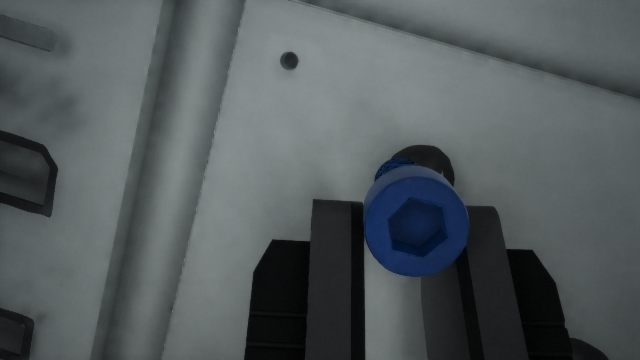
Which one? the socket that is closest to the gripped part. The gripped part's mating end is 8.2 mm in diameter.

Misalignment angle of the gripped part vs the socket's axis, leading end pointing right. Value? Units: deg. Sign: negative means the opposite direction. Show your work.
Leading end at [399, 182]
20 mm back along its center line: [408, 211]
If it were straight, that would be at [394, 217]
The difference has a component of 14.1 px right
At about 7.56 px/mm, that's 14.1 / 7.56 = 1.9 mm
Its rear end leans asin(1.9 / 20) = 5° that way, so its leading end points left
Answer: -5

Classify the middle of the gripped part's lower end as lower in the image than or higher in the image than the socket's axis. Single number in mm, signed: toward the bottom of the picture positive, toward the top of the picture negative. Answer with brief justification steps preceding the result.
Leading end at [399, 182], socket at [419, 178]
Gap along the axis ≈ 15.3 mm
Pushed straight in, it lands at [402, 162]
Its miss has a component of 15.7 px toward the top of the picture
Scale that way ≈ 5.31 px/mm
Offset = 15.7 / 5.31 = 3.0 mm
Answer: -3.0

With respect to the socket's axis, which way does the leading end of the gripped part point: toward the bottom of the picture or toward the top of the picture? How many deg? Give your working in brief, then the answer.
Leading end at [399, 182]
20 mm back along its center line: [408, 211]
If it were straight, that would be at [394, 217]
The difference has a component of 6.3 px toward the top of the picture
At about 7.21 px/mm, that's 6.3 / 7.21 = 0.9 mm
Its rear end leans asin(0.9 / 20) = 3° that way, so its leading end points toward the bottom of the picture
Answer: down, 3°

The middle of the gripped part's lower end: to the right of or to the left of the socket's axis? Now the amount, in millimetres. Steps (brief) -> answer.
Leading end at [399, 182], socket at [419, 178]
Gap along the axis ≈ 15.3 mm
Pushed straight in, it lands at [402, 162]
Its miss has a component of 17.9 px left
Scale that way ≈ 5.49 px/mm
Offset = 17.9 / 5.49 = 3.3 mm
Answer: left, 3.3 mm
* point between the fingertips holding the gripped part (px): [396, 281]
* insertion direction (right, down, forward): [0.15, -0.23, 0.96]
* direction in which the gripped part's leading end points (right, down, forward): [0.05, -0.19, 0.98]
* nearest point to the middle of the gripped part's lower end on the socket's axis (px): [419, 200]
